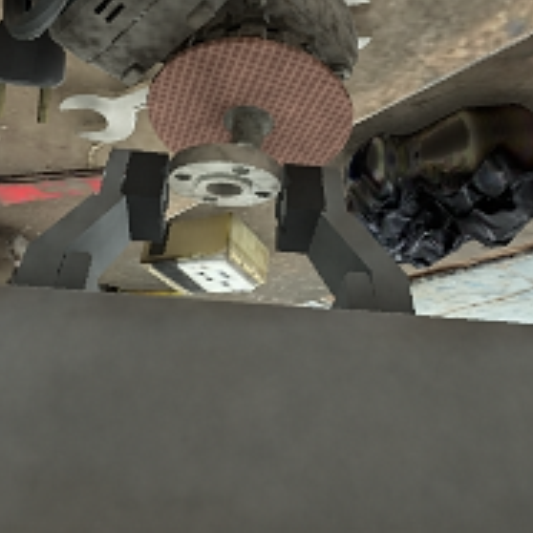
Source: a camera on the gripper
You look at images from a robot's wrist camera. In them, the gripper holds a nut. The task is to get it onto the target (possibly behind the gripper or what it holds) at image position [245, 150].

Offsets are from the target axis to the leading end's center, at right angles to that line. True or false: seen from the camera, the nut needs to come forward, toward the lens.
False

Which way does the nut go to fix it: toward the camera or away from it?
Away from the camera, 10 mm.

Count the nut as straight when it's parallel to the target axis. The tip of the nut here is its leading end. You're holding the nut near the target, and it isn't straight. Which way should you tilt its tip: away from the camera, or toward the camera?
away

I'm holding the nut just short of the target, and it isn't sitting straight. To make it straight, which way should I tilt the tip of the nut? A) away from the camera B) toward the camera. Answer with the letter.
A

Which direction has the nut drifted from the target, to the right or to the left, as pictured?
It has drifted to the left.
